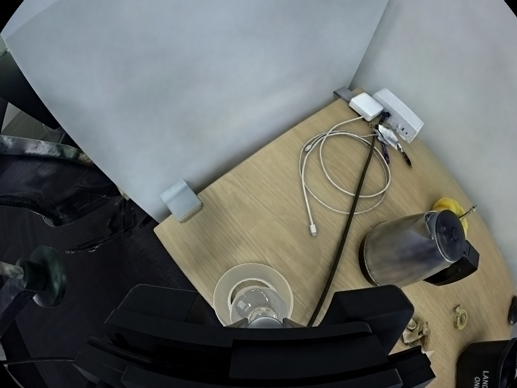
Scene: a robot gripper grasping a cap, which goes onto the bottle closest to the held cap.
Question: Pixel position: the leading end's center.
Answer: [265, 334]

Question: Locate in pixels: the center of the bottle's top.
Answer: [263, 322]

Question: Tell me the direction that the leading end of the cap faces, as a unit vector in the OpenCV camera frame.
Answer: [0.01, 0.48, 0.88]

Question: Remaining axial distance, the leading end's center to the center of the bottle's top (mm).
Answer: Unclear from nearly end-on: about 29 to 50 mm. A look from the side would help.

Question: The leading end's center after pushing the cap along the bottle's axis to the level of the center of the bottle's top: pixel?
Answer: [261, 325]

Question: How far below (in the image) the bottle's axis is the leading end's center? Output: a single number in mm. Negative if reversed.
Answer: 3.3

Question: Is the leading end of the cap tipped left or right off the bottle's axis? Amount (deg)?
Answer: Unclear from this view: probably between 10° left and 26° right. I'd look again from closer, or from another side.

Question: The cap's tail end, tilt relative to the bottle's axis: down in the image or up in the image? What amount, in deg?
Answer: Hard to tell from this view: somewhere between 12° up and 24° down. A closer look or another angle would help.
